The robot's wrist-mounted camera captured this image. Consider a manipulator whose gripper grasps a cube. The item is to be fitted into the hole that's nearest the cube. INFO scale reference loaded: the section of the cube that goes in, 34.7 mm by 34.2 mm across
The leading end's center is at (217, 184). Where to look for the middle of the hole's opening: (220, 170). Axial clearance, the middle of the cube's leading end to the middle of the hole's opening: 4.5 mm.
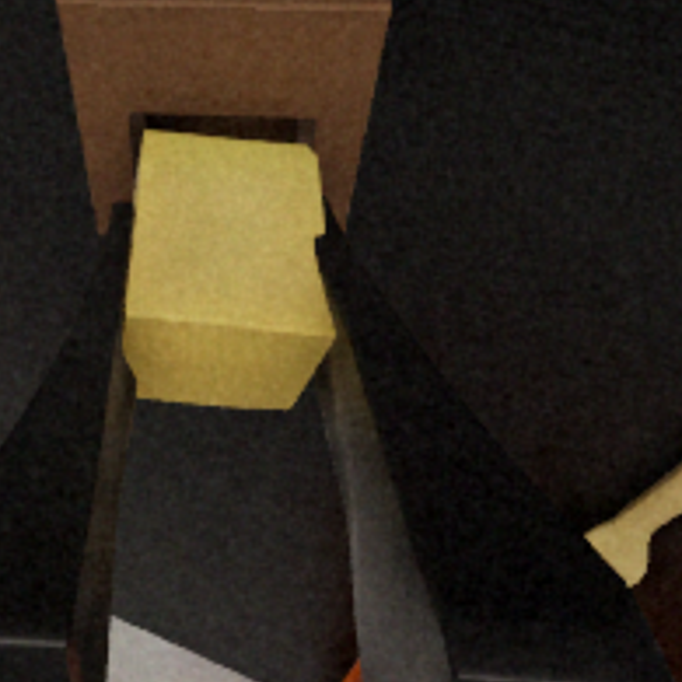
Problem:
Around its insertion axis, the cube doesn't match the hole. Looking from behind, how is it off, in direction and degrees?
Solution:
Clockwise by 8.3°
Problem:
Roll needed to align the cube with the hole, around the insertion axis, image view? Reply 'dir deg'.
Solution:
ccw 8.3
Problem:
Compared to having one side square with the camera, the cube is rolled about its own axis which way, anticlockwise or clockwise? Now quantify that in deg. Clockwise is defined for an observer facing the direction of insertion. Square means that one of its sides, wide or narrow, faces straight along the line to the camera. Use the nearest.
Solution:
clockwise, 9.1 degrees
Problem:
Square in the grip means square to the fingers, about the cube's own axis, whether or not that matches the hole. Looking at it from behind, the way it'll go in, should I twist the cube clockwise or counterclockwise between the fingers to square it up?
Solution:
counterclockwise
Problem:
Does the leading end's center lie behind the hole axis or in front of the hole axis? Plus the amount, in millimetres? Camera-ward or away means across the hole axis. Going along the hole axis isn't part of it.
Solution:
in front, 1.7 mm
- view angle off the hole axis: 56.0 degrees
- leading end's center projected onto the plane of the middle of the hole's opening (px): (217, 166)
